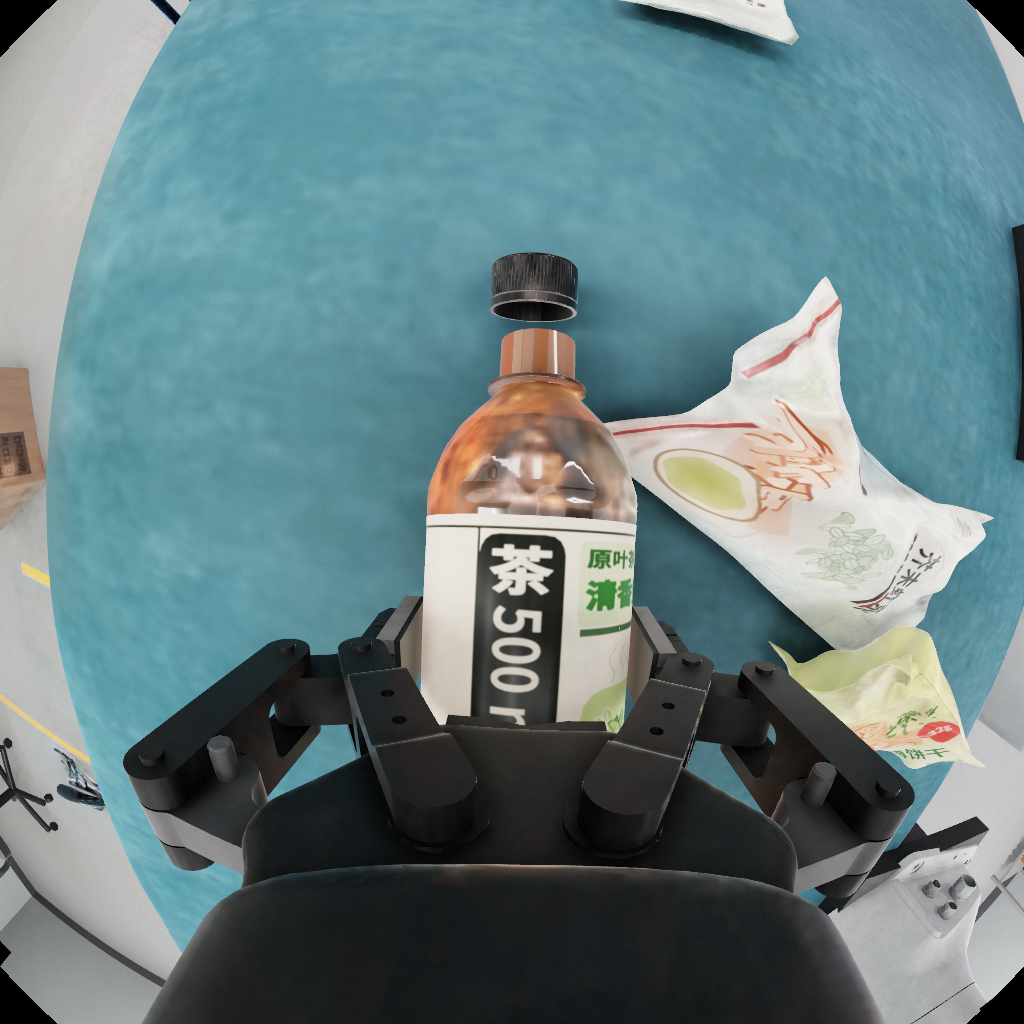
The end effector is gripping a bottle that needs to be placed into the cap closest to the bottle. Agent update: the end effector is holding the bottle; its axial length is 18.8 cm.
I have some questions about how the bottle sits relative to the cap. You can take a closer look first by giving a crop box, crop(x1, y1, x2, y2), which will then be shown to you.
crop(270, 210, 670, 610)
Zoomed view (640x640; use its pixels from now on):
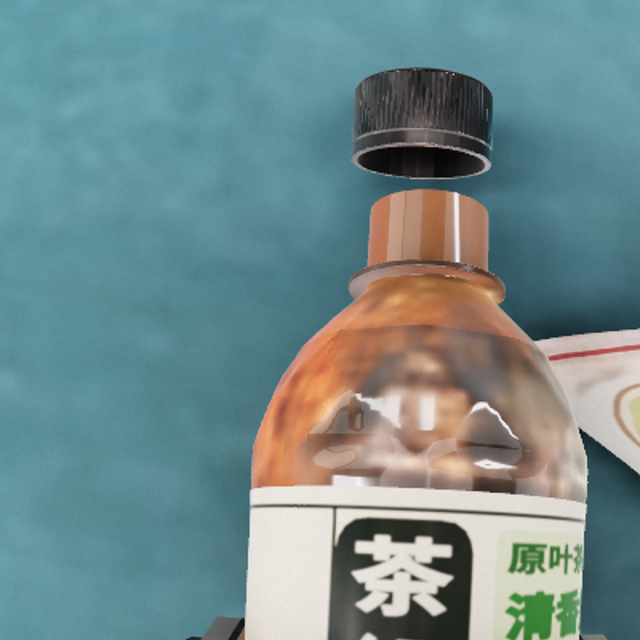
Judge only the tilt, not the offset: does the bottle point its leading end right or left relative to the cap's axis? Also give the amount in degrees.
0°
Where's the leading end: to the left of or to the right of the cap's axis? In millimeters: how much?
right, 2.2 mm
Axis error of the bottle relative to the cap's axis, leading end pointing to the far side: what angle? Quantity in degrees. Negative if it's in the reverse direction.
14
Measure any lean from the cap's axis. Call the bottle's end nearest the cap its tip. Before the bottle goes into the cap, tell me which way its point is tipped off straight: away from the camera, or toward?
Away
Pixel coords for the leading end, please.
(429, 215)
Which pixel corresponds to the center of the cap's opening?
(421, 163)
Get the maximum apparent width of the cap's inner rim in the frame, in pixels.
128 px
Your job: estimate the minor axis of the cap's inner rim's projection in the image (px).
31 px
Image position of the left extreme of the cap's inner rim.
(356, 161)
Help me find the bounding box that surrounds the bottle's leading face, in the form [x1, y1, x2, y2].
[370, 189, 488, 237]
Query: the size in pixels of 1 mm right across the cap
4.7
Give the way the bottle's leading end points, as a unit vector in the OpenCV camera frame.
[0.05, -1.00, 0.07]
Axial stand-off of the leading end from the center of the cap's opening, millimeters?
11.4 mm
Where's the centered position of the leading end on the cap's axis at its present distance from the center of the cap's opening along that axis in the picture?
(419, 214)
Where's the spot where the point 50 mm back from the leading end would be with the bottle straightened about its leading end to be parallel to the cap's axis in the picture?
(419, 447)
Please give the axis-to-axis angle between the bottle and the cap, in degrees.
14°
